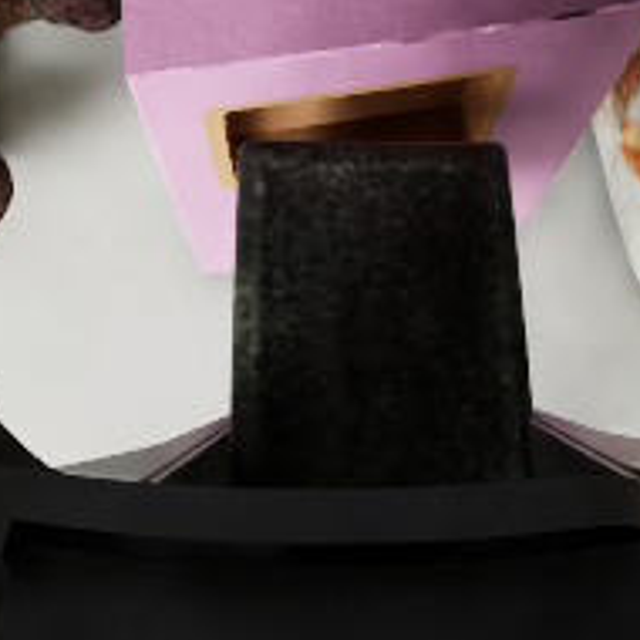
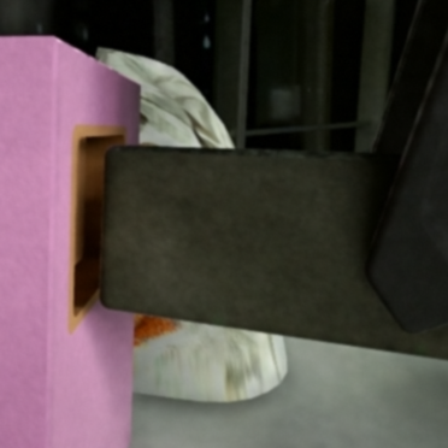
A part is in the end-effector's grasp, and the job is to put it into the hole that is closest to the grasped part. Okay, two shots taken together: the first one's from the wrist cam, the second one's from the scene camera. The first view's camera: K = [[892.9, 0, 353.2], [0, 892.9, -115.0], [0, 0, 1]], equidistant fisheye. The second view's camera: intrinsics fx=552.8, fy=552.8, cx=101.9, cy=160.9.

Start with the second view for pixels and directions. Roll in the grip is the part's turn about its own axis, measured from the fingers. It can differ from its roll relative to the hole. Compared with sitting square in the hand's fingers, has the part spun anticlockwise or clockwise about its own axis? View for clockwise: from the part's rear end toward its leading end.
Clockwise
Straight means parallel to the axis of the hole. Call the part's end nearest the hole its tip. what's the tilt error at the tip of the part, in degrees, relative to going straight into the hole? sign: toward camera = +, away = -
-9.2°
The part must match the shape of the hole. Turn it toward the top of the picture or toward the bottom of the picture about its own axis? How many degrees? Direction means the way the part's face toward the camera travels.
Down, 2.5°
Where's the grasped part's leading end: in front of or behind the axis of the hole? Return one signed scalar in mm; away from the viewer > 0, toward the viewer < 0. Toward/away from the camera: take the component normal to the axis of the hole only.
0.1
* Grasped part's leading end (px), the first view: (366, 171)
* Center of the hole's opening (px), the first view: (359, 133)
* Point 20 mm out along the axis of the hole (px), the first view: (379, 229)
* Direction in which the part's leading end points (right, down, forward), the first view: [-0.02, -0.76, 0.64]
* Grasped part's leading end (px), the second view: (136, 215)
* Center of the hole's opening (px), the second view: (103, 210)
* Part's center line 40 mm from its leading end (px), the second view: (322, 230)
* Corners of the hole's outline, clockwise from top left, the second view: (76, 136), (124, 134), (121, 260), (72, 321)
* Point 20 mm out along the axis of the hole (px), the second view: (189, 215)
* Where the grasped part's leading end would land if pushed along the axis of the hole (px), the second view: (103, 213)
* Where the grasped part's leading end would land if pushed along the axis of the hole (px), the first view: (359, 134)
